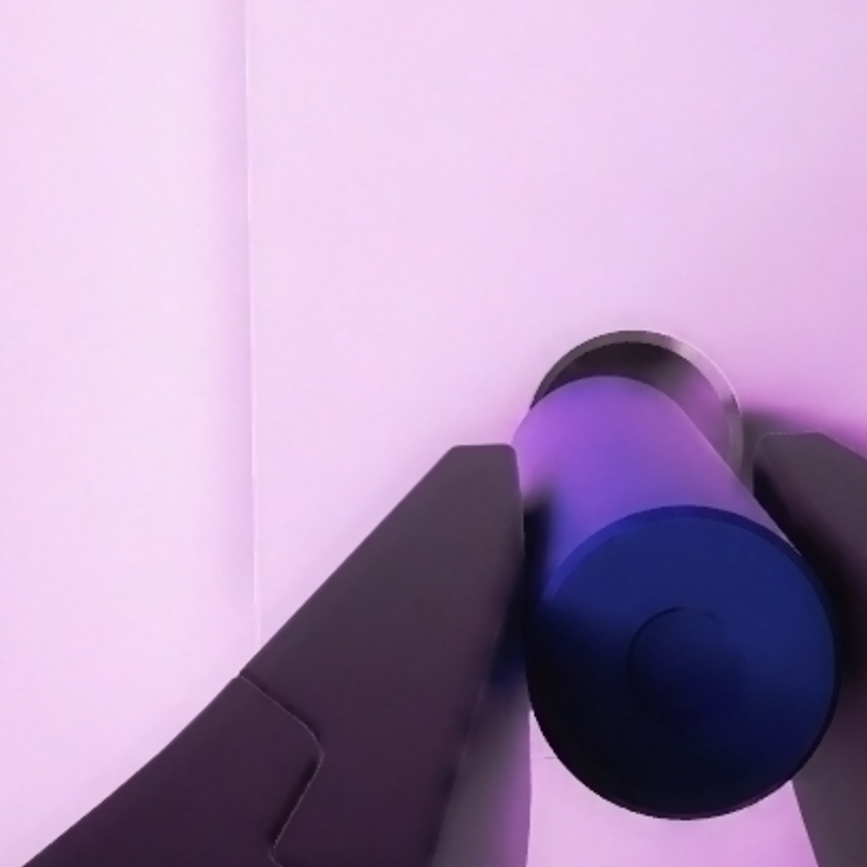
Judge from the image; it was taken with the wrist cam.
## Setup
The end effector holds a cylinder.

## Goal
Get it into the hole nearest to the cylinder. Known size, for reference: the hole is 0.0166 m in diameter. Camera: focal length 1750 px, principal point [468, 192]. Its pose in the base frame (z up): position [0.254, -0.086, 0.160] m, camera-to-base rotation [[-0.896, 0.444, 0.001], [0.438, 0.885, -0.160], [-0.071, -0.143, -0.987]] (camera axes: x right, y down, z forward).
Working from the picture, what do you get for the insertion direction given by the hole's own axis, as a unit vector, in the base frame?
[0.00, 0.00, -1.00]
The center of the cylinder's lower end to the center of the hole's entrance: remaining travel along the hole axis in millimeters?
Hard to tell when looking along the axis: roughly 0 to 12 mm. A look from the side would settle it.
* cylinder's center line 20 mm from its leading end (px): [630, 534]
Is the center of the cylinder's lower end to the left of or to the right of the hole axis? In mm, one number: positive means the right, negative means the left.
-2.3
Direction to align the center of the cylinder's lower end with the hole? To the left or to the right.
right
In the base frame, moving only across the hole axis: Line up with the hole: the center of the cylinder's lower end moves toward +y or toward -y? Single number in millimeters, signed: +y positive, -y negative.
-1.6
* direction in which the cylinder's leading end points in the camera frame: [0.00, -0.03, 1.00]
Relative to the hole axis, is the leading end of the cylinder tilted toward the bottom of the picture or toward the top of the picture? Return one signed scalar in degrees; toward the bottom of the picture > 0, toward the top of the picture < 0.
-10
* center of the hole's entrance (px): [634, 438]
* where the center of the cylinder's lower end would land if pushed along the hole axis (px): [605, 475]
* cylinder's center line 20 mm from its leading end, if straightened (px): [607, 481]
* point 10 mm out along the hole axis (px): [637, 437]
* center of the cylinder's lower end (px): [605, 476]
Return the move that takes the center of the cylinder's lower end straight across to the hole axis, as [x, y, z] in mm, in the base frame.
[-3.3, -1.6, 0.0]
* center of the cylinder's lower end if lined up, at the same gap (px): [635, 438]
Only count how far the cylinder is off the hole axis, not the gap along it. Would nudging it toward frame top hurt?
No
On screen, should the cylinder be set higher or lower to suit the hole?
higher
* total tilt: 11°
